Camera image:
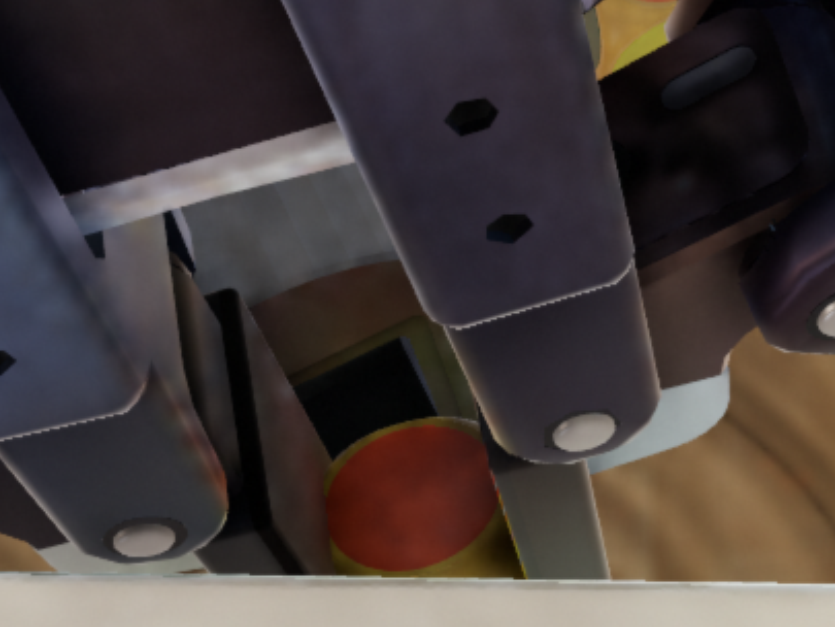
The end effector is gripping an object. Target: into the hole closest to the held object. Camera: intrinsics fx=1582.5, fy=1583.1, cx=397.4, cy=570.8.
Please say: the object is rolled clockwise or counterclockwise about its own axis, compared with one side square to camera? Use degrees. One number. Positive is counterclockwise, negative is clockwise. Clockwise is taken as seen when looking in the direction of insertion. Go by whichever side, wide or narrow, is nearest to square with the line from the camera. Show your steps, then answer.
Across its leading end, its midline runs from (330, 504) to (517, 455)
Square to the camera, that would run from (327, 496) to (519, 464)
So it's rolled about 8° counterclockwise
Answer: 8

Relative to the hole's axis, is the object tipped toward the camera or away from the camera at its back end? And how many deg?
12° toward

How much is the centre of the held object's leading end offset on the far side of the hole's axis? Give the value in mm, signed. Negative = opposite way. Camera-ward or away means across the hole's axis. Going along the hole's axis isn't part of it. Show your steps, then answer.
Leading end at (423, 480), hole at (336, 430)
Gap along the axis ≈ 8.5 mm
Pushed straight in, it lands at (391, 414)
Its miss has a component of 9.3 px away from the camera
Scale that way ≈ 5.2 px/mm
Offset = 9.3 / 5.2 = 1.8 mm
Answer: 1.8

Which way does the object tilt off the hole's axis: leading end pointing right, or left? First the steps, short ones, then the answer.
Leading end at (423, 480)
10 mm back along its center line: (436, 559)
If it were straight, that would be at (463, 562)
The difference has a component of 22.8 px left
At about 10.46 px/mm, that's 22.8 / 10.46 = 2.2 mm
Its back end leans asin(2.2 / 10) = 13° that way, so its leading end points right
Answer: right

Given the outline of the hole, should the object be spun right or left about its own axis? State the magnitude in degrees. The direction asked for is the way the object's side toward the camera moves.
1° left

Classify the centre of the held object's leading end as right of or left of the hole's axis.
right
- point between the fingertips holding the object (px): (440, 558)
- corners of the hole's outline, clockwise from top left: (211, 426), (407, 332), (446, 433), (272, 517)
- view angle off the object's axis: 50°
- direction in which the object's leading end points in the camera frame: [-0.12, -0.79, 0.60]
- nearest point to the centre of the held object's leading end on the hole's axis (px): (366, 497)
